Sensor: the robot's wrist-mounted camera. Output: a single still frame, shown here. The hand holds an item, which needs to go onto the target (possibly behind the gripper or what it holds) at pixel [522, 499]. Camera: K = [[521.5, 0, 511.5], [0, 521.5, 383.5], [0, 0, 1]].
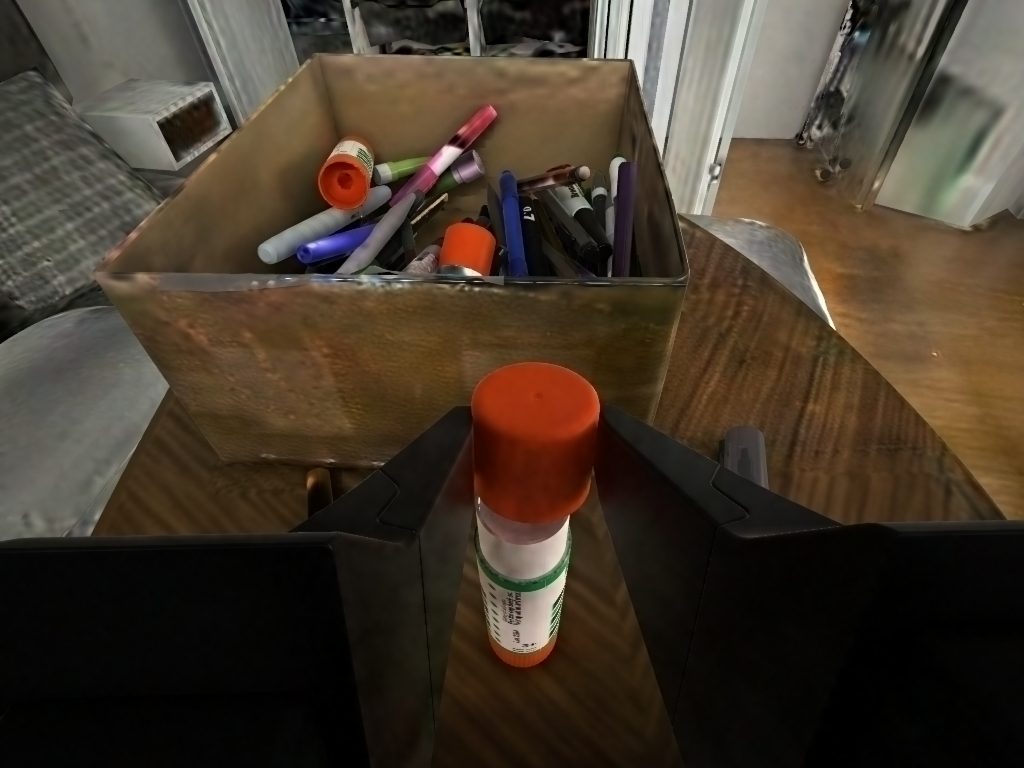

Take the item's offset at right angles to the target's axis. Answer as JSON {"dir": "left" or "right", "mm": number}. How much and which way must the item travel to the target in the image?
{"dir": "left", "mm": 1.9}
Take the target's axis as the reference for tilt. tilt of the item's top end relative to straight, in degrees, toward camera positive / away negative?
-11.9°
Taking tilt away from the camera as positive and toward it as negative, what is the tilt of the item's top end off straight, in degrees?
+11.9°
